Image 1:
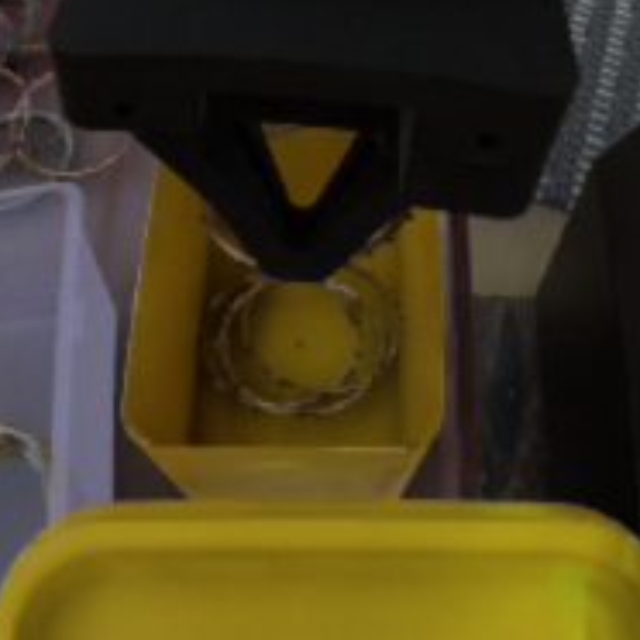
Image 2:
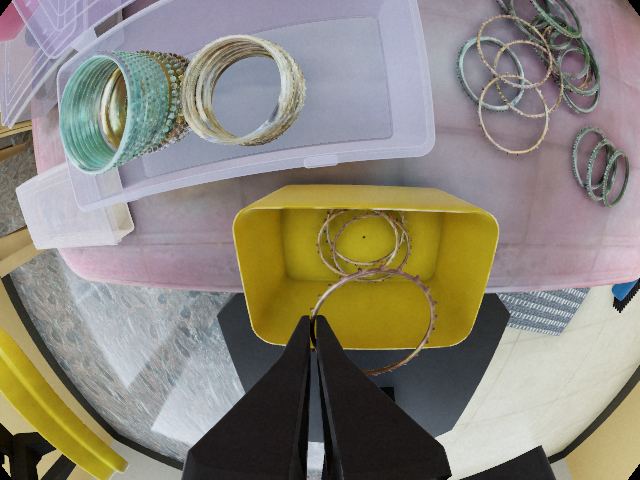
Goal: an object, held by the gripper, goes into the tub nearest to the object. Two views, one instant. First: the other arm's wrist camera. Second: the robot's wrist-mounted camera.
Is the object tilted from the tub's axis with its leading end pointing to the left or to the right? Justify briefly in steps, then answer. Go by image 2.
Leading end at (374, 326)
10 mm back along its center line: (378, 339)
If it were straight, that would be at (375, 342)
The difference has a component of 3.5 px to the right
At about 2.5 px/mm, that's 3.5 / 2.5 = 1.4 mm
Its rear end leans asin(1.4 / 10) = 8° that way, so its leading end points to the left
Answer: left
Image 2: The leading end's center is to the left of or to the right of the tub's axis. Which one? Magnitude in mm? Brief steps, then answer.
Leading end at (374, 326), tub at (367, 289)
Gap along the axis ≈ 20.6 mm
Pushed straight in, it lands at (371, 298)
Its miss has a component of 2.9 px to the right
Scale that way ≈ 2.05 px/mm
Offset = 2.9 / 2.05 = 1.4 mm
Answer: right, 1.4 mm
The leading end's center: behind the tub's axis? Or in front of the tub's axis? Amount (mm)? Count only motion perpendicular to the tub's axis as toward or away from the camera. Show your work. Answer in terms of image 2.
Image 2: leading end at (374, 326), tub at (367, 289)
Image 1: leading end at (309, 192), tub at (290, 242)
Let g be the gap along the axis, d the offset away from image 2's camera, and s the offset to the right in image 2
s ≈ 1.4 mm
In image 2 it looks 16.4 mm out along the axis: 0.56 g + 0.83 d - 0.01 s = 16.4
In image 1 it looks 5.9 mm across the axis (right is positive): 1.0 d - 0.04 s = 5.9
Solving: g = 20.5 mm, d = 6.0 mm
Answer: behind, 6.0 mm
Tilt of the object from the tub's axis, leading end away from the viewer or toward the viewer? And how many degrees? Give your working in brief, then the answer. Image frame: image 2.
If it were straight, the object would be seen about 42° from end-on
It's seen about 36° from end-on
Its rear end leans 42 - 36 = 6° toward the viewer, so its leading end points away from the viewer
Answer: away, 6°
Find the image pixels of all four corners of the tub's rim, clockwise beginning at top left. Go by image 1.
(171, 87), (429, 89), (439, 454), (122, 447)
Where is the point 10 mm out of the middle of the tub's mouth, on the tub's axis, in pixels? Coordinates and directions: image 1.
(288, 222)
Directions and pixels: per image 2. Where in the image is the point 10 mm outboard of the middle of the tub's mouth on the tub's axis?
(368, 301)
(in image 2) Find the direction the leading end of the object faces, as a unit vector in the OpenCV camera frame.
[-0.01, -0.27, 0.96]
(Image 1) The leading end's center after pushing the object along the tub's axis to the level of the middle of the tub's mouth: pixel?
(310, 235)
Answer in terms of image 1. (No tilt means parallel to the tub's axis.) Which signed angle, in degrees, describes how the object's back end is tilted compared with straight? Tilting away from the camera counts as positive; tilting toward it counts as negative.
+8°
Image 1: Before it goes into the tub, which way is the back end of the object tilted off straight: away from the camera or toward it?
The back end is tilted 8° away from the camera.
